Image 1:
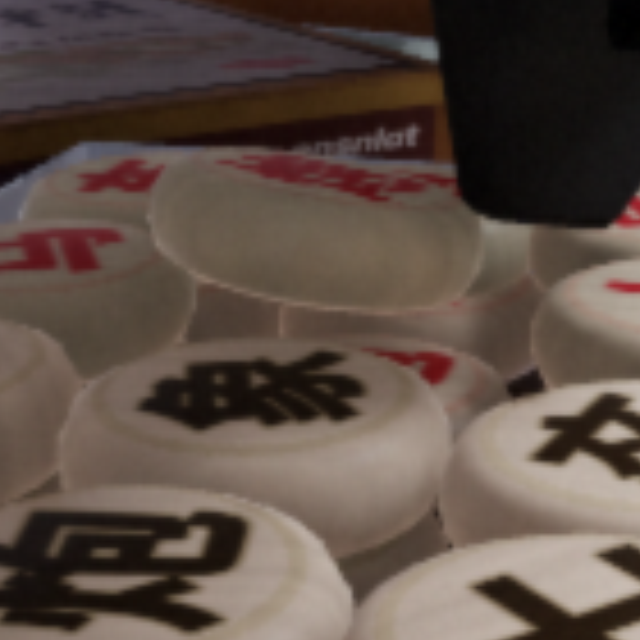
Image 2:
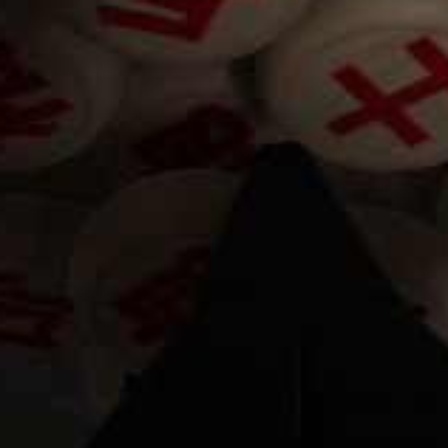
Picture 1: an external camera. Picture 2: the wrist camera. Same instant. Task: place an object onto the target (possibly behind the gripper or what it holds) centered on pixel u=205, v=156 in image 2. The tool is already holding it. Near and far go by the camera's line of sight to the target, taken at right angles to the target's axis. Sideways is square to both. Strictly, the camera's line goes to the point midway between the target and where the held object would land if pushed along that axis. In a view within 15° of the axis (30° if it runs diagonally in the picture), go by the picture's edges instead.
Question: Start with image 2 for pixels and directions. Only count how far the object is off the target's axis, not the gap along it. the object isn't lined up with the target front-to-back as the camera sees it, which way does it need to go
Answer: forward, toward the camera
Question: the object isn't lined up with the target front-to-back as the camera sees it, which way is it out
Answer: back, away from the camera
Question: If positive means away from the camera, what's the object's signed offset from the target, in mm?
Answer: +4.2 mm
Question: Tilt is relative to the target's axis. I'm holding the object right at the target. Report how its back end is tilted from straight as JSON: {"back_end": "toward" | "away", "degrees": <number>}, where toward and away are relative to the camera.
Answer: {"back_end": "toward", "degrees": 11}
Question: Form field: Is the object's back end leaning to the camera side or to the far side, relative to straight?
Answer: The back end leans 11° to the camera side.
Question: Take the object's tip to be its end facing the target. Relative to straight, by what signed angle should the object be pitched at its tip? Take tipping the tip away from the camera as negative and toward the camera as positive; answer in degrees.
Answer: +11°
